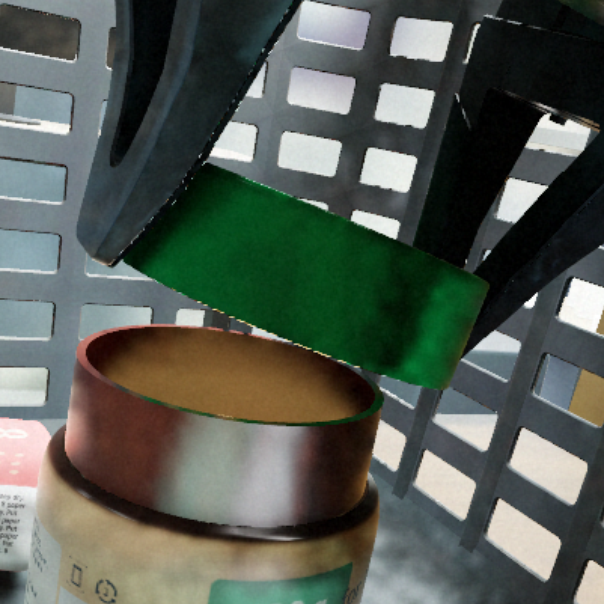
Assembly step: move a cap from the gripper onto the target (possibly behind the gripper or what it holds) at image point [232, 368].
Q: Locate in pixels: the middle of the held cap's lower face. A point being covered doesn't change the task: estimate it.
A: [281, 317]
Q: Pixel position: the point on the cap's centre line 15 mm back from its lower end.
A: [312, 242]
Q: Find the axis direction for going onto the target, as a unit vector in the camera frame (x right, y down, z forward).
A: [-0.18, 0.95, 0.25]
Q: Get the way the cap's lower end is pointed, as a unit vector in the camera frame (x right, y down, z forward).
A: [-0.38, 0.92, 0.11]
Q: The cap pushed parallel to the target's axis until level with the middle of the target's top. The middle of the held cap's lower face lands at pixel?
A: [270, 376]
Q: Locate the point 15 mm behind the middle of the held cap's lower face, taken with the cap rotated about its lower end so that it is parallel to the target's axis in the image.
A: [295, 238]
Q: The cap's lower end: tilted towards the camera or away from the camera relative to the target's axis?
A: Towards
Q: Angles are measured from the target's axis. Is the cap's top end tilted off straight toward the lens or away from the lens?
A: Away from the lens, 7 degrees.
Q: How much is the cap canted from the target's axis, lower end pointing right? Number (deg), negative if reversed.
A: -12
